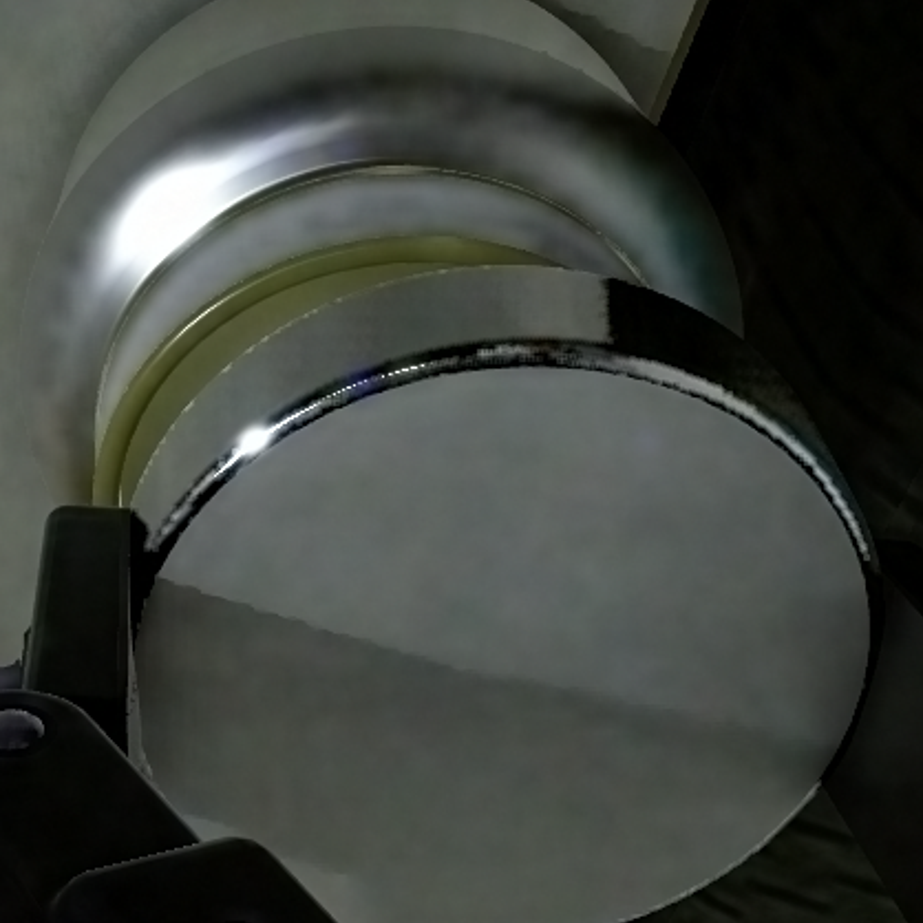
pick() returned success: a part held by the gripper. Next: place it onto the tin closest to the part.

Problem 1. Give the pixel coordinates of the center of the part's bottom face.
(477, 585)

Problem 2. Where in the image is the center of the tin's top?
(402, 520)

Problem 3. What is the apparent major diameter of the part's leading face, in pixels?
729 px

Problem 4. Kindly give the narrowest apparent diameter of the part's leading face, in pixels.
578 px

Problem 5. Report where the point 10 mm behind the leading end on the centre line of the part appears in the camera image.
(493, 656)

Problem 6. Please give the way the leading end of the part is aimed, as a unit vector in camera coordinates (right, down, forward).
[-0.02, -0.53, 0.85]

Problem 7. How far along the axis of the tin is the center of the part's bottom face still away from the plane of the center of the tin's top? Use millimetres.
18.1 mm

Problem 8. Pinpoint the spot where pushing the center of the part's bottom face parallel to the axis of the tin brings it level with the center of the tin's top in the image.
(454, 473)

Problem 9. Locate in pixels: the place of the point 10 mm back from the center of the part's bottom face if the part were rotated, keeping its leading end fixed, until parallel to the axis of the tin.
(492, 657)

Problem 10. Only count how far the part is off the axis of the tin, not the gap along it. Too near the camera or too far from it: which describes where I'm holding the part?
Too near the camera.

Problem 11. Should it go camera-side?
No.

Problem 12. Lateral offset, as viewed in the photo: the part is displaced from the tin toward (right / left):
Right

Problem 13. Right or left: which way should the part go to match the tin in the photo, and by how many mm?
Left, 5.7 mm
